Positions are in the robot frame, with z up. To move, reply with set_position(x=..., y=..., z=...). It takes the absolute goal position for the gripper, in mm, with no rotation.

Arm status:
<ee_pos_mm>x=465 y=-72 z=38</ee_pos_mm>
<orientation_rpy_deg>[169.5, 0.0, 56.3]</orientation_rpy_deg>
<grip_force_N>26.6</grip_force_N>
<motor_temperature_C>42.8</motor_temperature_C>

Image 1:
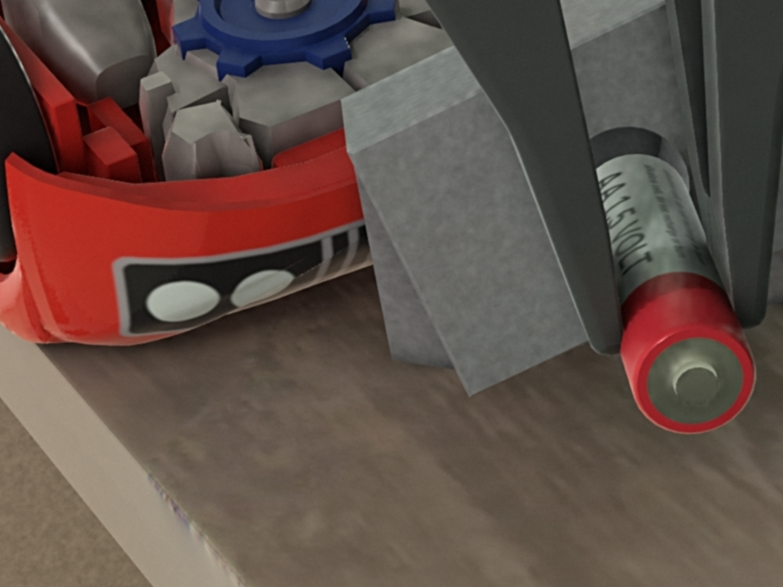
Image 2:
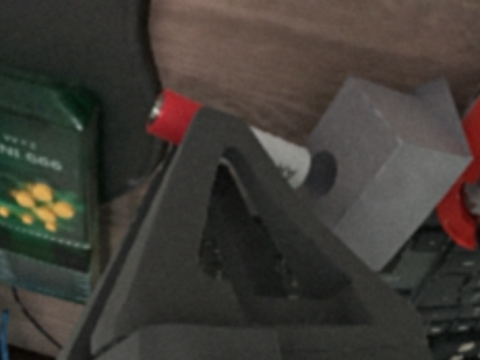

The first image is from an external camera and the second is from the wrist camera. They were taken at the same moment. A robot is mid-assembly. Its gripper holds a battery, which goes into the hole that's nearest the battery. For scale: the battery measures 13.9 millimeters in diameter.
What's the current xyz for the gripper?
x=465 y=-72 z=38
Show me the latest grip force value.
26.6 N
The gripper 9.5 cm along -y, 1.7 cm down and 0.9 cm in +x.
set_position(x=474, y=-167, z=21)
